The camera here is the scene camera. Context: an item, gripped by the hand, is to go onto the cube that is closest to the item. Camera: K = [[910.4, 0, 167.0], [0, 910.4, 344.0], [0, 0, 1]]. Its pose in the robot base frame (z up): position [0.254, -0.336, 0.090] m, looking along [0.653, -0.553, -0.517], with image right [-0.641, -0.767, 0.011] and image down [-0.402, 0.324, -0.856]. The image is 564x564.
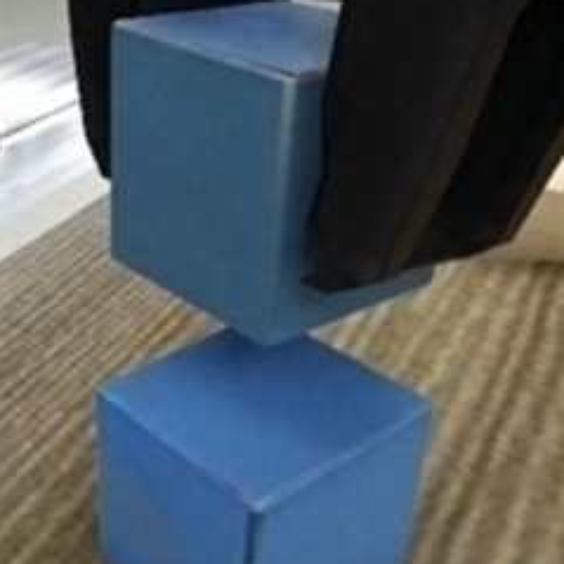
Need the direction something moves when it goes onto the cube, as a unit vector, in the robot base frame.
[0.00, 0.00, -1.00]
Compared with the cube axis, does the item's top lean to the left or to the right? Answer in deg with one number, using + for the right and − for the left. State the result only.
1
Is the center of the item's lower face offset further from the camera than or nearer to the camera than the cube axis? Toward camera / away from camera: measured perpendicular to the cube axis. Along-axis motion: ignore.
further
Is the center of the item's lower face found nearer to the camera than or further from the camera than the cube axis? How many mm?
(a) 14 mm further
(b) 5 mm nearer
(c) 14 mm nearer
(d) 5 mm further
a
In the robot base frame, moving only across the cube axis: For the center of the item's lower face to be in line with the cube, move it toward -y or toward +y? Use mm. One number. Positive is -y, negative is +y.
-10
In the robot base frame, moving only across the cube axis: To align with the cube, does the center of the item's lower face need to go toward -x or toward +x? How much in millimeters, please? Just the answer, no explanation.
-x, 10 mm
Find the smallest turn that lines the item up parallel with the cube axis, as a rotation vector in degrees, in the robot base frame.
[-2, 0, 0]
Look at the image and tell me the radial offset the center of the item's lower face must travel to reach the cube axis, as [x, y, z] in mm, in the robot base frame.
[-9.6, 10.1, 0.0]
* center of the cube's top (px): (261, 392)
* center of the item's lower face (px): (268, 270)
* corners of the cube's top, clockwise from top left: (84, 383), (264, 307), (441, 401), (257, 511)
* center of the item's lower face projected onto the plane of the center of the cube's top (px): (264, 333)
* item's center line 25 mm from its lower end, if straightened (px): (284, 72)
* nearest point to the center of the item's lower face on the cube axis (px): (266, 325)
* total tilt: 2°
